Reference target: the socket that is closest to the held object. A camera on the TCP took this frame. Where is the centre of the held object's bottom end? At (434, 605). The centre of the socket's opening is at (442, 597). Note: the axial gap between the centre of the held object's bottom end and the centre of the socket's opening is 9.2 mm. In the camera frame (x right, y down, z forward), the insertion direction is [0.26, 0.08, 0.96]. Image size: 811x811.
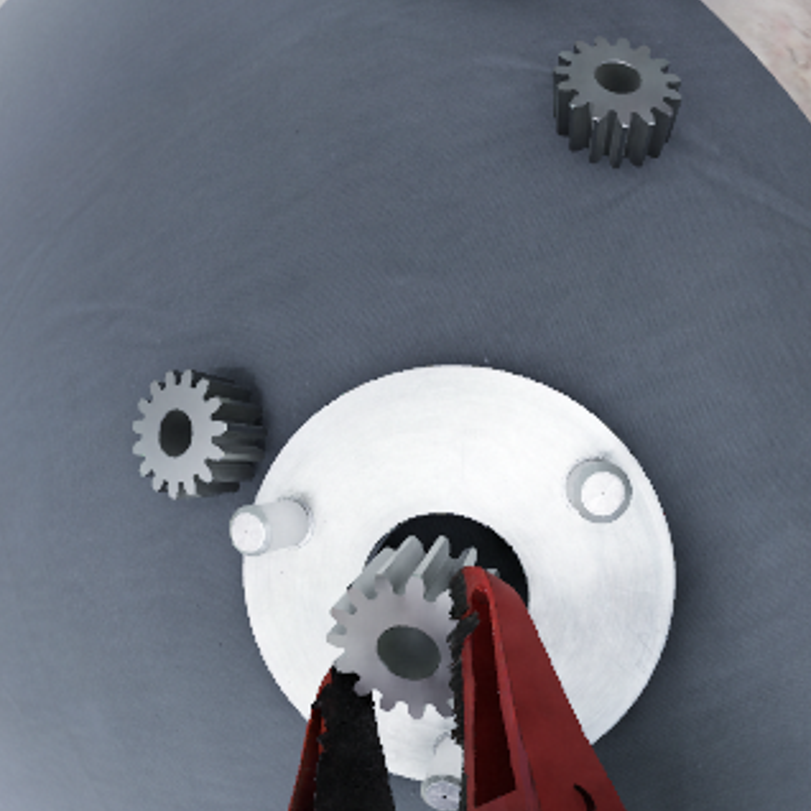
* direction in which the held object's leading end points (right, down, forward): [0.29, -0.12, 0.95]
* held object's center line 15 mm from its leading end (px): (419, 632)
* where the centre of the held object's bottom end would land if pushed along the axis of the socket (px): (441, 596)

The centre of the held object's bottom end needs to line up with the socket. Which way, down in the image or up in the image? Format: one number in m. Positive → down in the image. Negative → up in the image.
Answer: 0.0003
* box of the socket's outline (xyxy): [361, 513, 528, 674]
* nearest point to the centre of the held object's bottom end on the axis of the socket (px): (435, 606)

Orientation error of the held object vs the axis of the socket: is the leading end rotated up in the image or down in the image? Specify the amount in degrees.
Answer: up, 11°

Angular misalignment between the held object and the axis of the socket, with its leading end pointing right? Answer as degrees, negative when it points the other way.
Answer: 2
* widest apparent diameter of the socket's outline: 169 px
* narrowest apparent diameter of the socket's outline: 159 px
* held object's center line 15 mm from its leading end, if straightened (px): (421, 621)
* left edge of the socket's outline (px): (360, 591)
